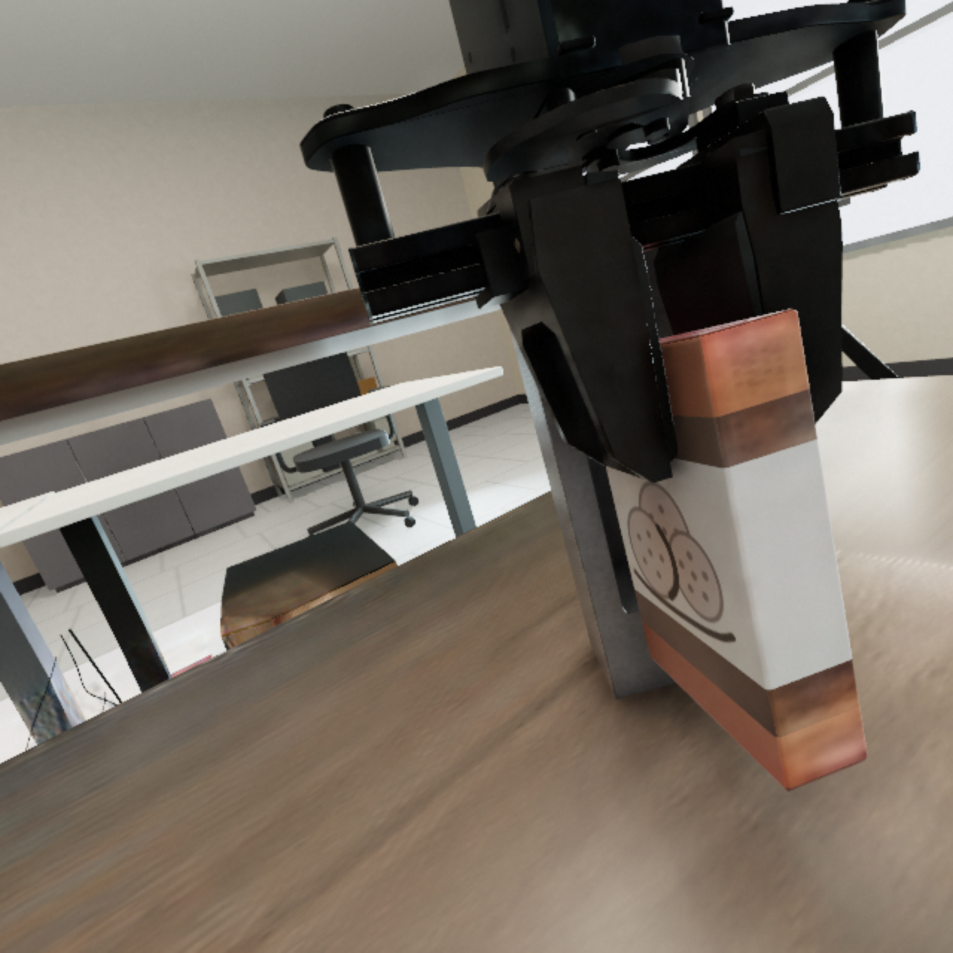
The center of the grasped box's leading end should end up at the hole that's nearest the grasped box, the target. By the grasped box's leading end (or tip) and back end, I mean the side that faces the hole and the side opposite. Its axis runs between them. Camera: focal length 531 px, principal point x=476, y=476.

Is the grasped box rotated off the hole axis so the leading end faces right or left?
left
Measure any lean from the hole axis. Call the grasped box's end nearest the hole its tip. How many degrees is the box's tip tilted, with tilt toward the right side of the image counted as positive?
-7°
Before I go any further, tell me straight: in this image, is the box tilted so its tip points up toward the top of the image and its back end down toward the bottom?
No
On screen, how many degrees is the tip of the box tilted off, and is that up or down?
6°, down
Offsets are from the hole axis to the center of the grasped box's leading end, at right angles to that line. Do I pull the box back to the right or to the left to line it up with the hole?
left
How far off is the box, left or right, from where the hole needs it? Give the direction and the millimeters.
0.9 mm right
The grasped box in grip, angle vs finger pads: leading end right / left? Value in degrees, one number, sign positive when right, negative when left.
0
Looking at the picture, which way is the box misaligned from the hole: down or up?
Down
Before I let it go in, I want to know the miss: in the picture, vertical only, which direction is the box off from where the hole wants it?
Down
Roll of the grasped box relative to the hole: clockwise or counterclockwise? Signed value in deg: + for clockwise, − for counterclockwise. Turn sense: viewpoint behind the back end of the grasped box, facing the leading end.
+1
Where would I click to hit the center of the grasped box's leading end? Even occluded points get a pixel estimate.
x=647, y=509
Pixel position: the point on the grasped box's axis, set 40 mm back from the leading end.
x=763, y=557
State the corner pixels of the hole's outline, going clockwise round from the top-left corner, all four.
x=560, y=343, x=627, y=324, x=682, y=599, x=624, y=615
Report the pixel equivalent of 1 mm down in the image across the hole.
3.7
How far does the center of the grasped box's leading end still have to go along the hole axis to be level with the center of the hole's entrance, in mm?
14.4 mm
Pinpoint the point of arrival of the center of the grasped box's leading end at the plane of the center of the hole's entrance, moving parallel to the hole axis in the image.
x=627, y=492
